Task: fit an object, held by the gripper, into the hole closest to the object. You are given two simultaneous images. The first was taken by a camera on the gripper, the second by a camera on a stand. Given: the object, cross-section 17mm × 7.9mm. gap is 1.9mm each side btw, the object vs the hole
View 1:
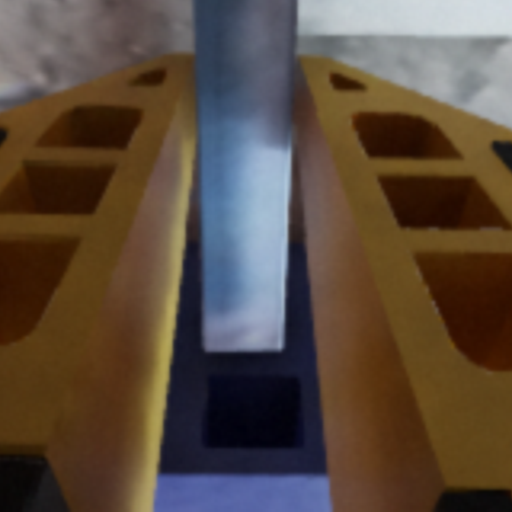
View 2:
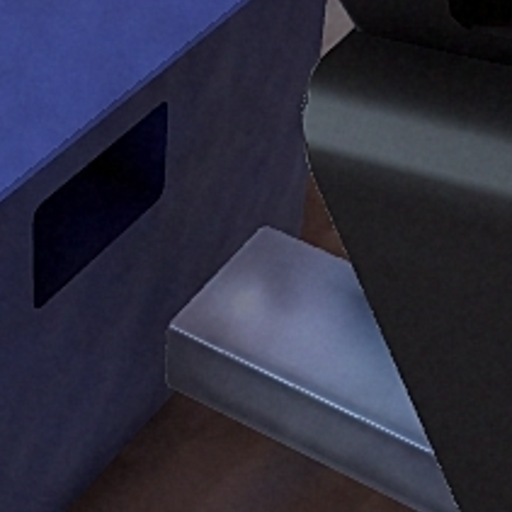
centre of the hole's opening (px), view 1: (252, 410)
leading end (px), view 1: (242, 331)
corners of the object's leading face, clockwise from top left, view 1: (204, 312), (280, 311), (283, 352), (202, 353)
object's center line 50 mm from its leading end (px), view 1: (244, 150)
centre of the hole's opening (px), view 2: (103, 202)
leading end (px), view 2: (213, 301)
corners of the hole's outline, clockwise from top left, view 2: (32, 210), (168, 96), (164, 195), (33, 314)
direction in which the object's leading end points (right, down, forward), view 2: [-0.86, -0.34, 0.38]
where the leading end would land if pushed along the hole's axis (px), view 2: (114, 256)
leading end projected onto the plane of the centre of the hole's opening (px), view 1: (243, 364)

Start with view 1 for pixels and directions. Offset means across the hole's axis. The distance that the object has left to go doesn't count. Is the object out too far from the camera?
Yes

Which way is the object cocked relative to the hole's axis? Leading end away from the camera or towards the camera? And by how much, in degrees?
towards, 0.4°

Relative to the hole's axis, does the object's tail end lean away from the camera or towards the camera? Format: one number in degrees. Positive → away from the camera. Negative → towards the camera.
0.4

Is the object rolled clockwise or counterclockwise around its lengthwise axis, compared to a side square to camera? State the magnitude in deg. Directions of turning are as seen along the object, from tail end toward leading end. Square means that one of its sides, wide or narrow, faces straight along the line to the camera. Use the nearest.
counterclockwise, 1.4°

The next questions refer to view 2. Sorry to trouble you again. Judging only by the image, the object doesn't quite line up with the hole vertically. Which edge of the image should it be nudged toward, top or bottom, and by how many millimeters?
Top, 4.1 mm

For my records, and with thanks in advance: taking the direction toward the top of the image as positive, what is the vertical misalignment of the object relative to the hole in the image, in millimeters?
-4.1 mm
